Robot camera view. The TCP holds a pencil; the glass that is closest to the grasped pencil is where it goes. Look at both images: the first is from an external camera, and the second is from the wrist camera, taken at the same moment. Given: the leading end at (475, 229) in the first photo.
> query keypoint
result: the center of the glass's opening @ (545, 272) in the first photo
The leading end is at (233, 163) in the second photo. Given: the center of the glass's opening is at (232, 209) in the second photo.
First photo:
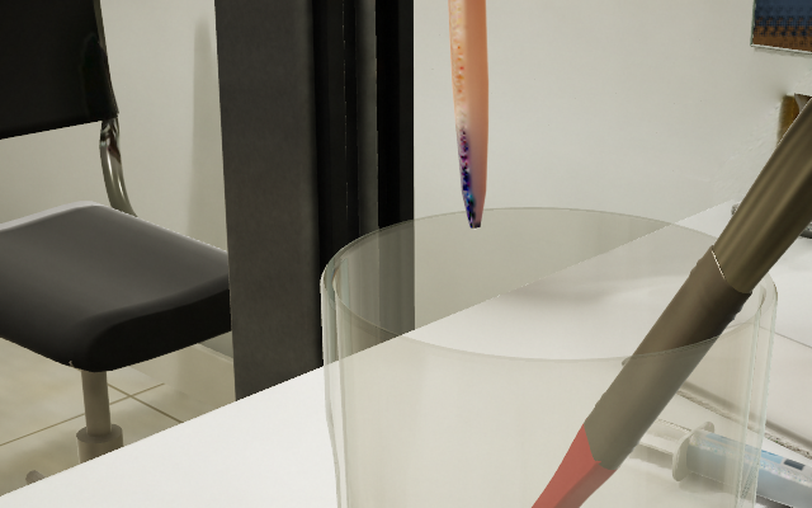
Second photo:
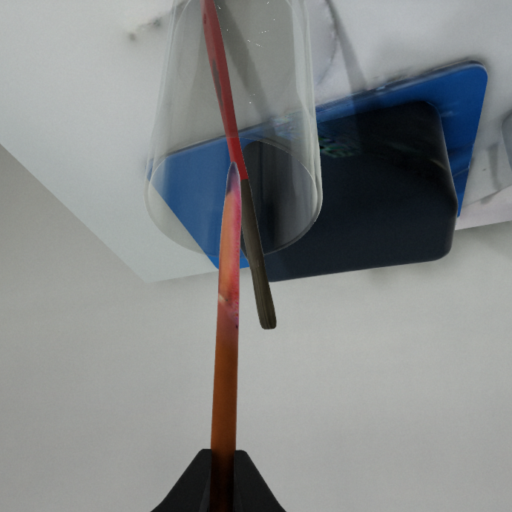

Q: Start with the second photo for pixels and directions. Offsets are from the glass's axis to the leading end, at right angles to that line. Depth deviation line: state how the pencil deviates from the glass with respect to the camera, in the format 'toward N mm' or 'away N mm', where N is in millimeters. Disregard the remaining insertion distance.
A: toward 27.7 mm

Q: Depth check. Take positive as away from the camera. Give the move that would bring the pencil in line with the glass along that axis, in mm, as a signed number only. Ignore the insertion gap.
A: +27.7

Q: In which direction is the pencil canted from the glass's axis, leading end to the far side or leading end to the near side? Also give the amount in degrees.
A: 5° to the far side

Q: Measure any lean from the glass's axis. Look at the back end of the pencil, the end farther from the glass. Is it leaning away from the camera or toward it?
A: Toward it

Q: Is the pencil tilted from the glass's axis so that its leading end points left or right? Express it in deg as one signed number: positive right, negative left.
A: 0
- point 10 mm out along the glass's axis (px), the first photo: (547, 221)
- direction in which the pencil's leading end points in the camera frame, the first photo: [0.04, 0.97, 0.25]
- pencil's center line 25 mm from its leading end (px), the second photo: (231, 209)
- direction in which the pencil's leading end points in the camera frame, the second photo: [0.03, -0.91, 0.42]
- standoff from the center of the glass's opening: 0.3 mm
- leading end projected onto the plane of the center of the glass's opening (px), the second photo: (233, 162)
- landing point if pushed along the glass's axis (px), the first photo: (475, 230)

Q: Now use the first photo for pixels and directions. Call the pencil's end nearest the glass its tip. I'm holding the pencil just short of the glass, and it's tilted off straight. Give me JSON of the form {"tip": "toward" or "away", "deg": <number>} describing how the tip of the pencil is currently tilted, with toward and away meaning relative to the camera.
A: {"tip": "toward", "deg": 4}

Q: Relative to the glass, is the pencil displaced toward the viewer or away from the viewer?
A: Away from the viewer

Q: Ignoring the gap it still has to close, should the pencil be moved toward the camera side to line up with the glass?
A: Yes
